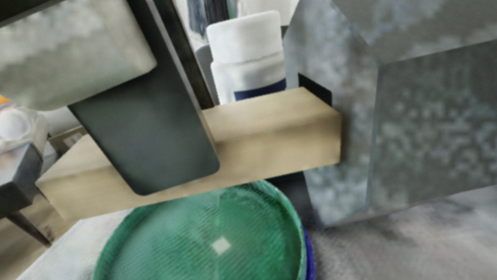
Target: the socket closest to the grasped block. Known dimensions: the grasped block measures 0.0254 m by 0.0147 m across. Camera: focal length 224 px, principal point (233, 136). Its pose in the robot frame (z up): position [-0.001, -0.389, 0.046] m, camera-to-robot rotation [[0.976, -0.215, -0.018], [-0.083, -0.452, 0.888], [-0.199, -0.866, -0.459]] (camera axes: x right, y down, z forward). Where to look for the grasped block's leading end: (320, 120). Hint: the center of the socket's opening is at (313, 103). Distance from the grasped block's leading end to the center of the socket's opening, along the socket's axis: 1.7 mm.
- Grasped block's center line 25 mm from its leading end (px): (240, 138)
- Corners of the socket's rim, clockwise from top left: (297, 72), (331, 91), (331, 143), (300, 111)
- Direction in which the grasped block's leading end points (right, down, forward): [0.98, -0.22, 0.00]
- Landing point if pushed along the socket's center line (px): (325, 119)
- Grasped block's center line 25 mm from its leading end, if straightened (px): (240, 137)

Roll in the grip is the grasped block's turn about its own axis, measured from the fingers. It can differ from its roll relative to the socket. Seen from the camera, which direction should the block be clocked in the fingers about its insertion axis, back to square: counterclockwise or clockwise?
clockwise

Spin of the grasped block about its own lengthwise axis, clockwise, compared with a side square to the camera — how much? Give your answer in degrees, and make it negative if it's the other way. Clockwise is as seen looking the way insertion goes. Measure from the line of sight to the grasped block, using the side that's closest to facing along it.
29

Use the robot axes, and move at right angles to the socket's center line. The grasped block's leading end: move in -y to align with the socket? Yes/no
No

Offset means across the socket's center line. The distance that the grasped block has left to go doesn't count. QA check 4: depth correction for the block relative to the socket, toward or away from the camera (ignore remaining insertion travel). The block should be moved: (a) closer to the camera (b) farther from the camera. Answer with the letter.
b

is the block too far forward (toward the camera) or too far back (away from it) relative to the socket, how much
too far forward, 7.8 mm

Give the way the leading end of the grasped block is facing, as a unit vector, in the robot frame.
[1.00, 0.01, -0.01]

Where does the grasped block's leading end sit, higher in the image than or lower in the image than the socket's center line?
Lower

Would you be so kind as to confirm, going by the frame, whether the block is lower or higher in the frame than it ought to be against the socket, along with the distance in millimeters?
Lower, 5.6 mm

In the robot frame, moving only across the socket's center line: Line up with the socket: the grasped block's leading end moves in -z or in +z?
+z

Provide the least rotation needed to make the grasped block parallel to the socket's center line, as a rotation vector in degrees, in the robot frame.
[0, 0, -1]

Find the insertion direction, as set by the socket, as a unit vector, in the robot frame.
[1.00, 0.00, 0.00]
